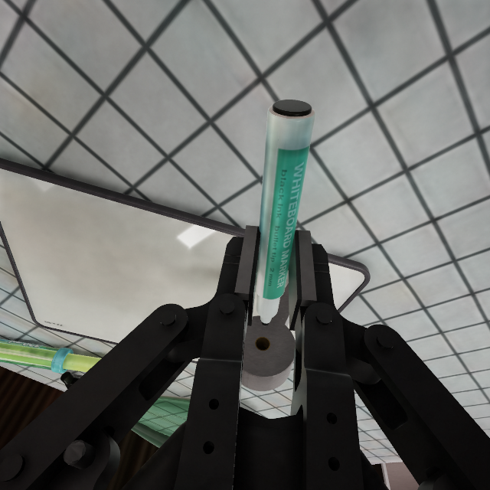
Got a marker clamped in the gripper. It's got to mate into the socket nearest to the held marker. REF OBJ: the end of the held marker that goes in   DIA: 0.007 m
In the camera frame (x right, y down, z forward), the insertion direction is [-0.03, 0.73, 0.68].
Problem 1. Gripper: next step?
It's lined up and straight, so guide it straight in.
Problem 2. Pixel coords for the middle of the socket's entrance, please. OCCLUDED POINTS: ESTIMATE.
(262, 343)
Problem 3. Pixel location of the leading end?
(264, 325)
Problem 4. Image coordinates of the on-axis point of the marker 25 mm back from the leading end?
(268, 299)
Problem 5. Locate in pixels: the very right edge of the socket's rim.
(269, 344)
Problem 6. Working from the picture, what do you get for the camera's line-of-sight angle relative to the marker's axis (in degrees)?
32.6
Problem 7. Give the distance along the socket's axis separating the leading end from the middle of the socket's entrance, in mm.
22.1
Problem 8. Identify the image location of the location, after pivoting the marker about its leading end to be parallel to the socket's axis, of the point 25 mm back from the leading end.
(268, 299)
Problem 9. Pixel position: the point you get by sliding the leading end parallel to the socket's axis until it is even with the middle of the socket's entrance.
(262, 344)
